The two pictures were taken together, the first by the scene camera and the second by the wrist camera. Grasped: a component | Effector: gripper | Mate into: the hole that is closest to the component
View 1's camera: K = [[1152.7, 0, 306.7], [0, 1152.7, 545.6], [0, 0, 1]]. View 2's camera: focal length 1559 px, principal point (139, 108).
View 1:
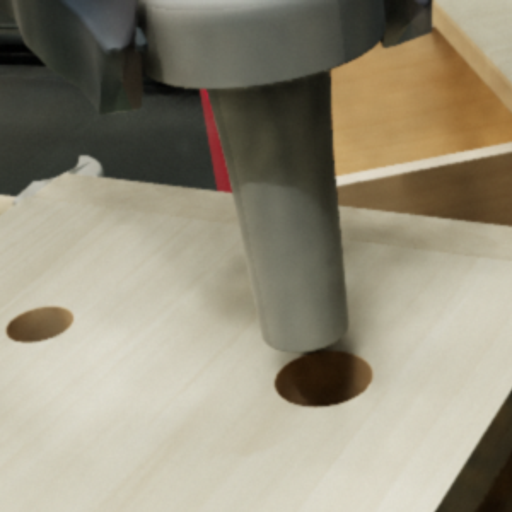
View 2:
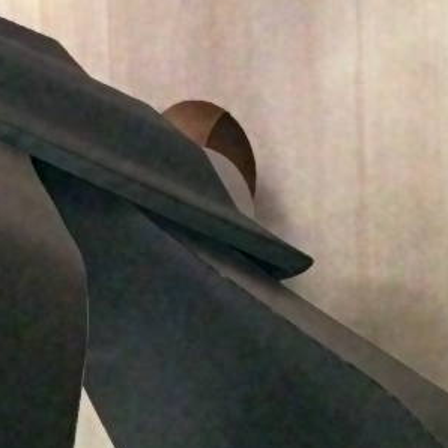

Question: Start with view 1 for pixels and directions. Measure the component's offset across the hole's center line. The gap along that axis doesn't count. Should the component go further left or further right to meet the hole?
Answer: right
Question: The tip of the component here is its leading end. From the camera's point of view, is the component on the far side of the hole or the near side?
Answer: The far side
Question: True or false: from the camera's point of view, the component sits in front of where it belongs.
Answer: False
